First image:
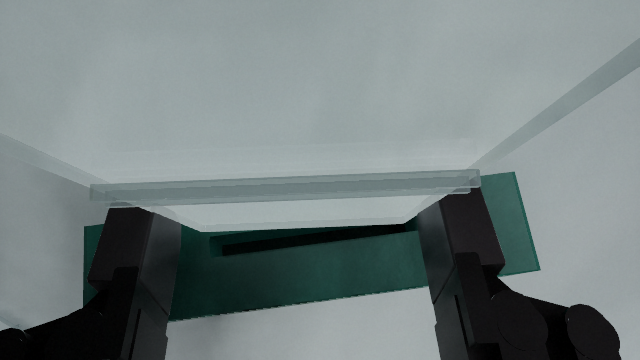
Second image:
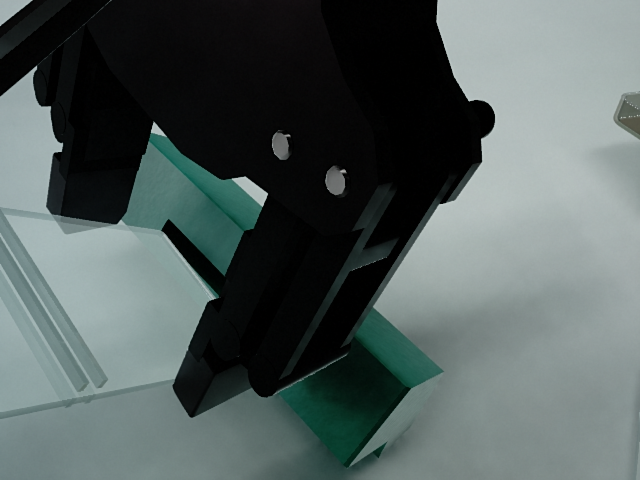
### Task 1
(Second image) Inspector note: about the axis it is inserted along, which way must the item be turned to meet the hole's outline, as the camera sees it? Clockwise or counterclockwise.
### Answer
counterclockwise
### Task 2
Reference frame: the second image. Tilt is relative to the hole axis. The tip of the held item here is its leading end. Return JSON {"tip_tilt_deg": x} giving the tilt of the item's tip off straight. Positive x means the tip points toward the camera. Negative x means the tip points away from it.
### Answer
{"tip_tilt_deg": -2.9}
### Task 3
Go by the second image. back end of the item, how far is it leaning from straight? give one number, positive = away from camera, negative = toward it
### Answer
-2.9°
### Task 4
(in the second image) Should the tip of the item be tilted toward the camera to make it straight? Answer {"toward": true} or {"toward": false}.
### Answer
{"toward": true}
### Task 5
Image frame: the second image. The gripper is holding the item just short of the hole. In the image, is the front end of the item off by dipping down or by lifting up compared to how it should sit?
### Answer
down
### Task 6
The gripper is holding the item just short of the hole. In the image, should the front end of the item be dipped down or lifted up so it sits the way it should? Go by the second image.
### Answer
up
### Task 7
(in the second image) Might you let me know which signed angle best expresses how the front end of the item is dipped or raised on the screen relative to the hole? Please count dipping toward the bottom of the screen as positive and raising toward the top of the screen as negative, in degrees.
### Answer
+2.0°
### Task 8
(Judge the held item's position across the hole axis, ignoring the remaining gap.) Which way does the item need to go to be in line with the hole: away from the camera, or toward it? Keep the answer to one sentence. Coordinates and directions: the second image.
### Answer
It needs to go away from the camera.
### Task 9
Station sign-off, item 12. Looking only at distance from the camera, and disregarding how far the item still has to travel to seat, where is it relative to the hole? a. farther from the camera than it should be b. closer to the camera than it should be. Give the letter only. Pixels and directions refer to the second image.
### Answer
b
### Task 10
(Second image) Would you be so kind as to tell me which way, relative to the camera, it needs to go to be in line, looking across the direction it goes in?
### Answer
Away from the camera
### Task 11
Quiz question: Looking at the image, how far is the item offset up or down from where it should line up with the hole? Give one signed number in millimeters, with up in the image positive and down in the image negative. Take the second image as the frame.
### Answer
-3.2 mm
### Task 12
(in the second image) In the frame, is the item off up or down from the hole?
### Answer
down
